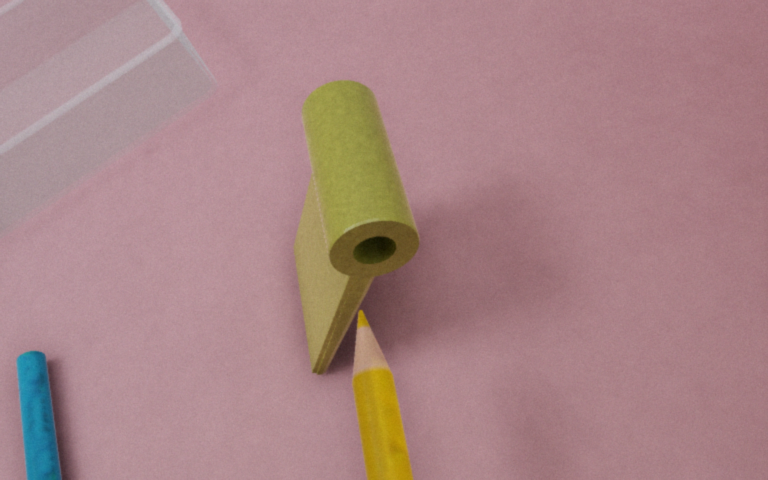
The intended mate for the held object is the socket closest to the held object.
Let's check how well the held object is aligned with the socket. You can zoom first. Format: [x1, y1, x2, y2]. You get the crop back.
[230, 150, 480, 400]
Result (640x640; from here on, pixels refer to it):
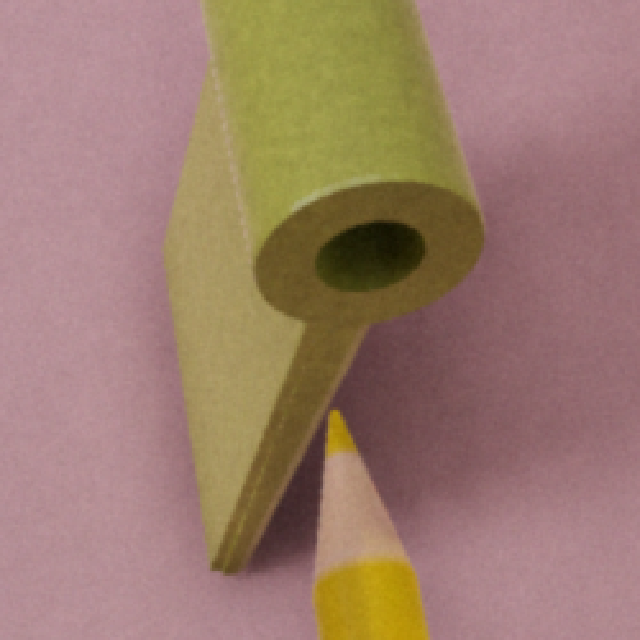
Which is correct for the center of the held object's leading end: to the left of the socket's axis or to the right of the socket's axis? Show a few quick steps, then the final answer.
Leading end at (334, 412), socket at (370, 257)
Gap along the axis ≈ 8.6 mm
Pushed straight in, it lands at (313, 317)
Its miss has a component of 69.0 px to the left
Scale that way ≈ 13.34 px/mm
Offset = 69.0 / 13.34 = 5.2 mm
Answer: left
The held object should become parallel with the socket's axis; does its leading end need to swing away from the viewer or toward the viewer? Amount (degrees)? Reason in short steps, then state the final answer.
If it were straight, the held object would be seen about 59° from end-on
It's seen about 63° from end-on
Its back end leans 63 - 59 = 4° away from the viewer, so its leading end points toward the viewer
Answer: away, 4°
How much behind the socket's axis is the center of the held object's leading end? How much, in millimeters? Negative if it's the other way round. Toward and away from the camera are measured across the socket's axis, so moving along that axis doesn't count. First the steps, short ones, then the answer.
Leading end at (334, 412), socket at (370, 257)
Gap along the axis ≈ 8.6 mm
Pushed straight in, it lands at (313, 317)
Its miss has a component of 45.3 px away from the viewer
Scale that way ≈ 7.66 px/mm
Offset = 45.3 / 7.66 = 5.9 mm
Answer: 5.9
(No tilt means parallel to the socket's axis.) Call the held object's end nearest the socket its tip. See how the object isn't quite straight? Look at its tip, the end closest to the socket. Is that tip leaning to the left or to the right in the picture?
Right
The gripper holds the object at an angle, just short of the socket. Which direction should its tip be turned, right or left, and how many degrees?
Left, 2 degrees
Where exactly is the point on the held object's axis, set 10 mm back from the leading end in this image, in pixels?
(356, 538)
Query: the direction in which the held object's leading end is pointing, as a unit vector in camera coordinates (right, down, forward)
[-0.18, -0.82, 0.54]
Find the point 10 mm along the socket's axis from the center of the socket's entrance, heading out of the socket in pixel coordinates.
(398, 370)
